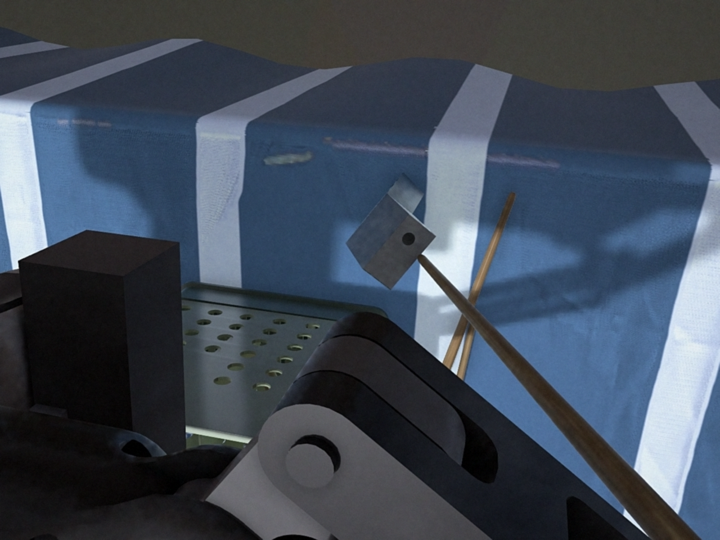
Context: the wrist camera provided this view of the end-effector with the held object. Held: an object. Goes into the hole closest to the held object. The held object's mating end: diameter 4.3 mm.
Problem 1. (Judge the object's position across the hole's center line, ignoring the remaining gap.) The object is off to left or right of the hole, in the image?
Right
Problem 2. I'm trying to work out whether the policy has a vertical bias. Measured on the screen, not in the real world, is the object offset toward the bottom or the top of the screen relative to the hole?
Bottom
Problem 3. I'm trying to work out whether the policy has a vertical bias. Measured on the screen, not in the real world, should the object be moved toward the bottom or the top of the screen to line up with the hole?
Top
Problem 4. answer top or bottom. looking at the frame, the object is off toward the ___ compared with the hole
bottom
